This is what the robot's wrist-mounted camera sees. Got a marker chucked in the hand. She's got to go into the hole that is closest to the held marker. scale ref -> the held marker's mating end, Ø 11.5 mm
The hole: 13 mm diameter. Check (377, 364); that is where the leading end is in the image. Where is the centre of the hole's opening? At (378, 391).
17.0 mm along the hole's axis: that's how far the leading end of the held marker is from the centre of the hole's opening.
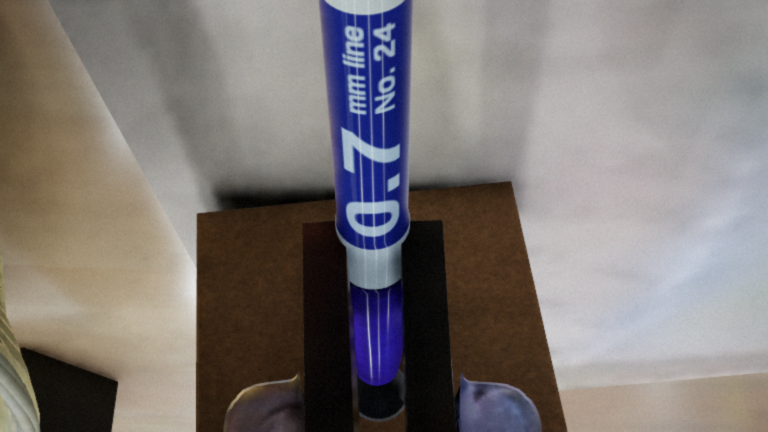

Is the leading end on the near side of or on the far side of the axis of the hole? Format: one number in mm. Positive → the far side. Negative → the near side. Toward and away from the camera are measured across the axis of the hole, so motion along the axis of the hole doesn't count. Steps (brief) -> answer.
Leading end at (377, 364), hole at (378, 391)
Gap along the axis ≈ 17.0 mm
Pushed straight in, it lands at (378, 392)
Its miss has a component of 0.9 px to the near side
Scale that way ≈ 4.17 px/mm
Offset = 0.9 / 4.17 = 0.2 mm
Final answer: -0.2
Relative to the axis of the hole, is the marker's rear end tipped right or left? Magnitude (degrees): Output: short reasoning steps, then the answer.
Leading end at (377, 364)
50 mm back along its center line: (373, 239)
If it were straight, that would be at (369, 252)
The difference has a component of 4.2 px right
At about 6.08 px/mm, that's 4.2 / 6.08 = 0.7 mm
Its rear end leans asin(0.7 / 50) = 1° that way, so its leading end points left
Final answer: 1° right
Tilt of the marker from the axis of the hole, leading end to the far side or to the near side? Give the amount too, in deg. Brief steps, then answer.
Leading end at (377, 364)
50 mm back along its center line: (373, 239)
If it were straight, that would be at (369, 252)
The difference has a component of 13.1 px to the far side
At about 5.32 px/mm, that's 13.1 / 5.32 = 2.5 mm
Its rear end leans asin(2.5 / 50) = 3° that way, so its leading end points to the near side
Final answer: 3° to the near side
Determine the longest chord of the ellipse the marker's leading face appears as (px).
45
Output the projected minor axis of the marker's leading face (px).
42
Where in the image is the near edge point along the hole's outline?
(380, 418)
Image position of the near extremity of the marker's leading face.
(378, 386)
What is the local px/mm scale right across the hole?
4.3
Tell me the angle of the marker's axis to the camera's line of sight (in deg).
24
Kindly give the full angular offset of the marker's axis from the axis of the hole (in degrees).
3
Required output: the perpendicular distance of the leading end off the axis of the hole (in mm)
0.2
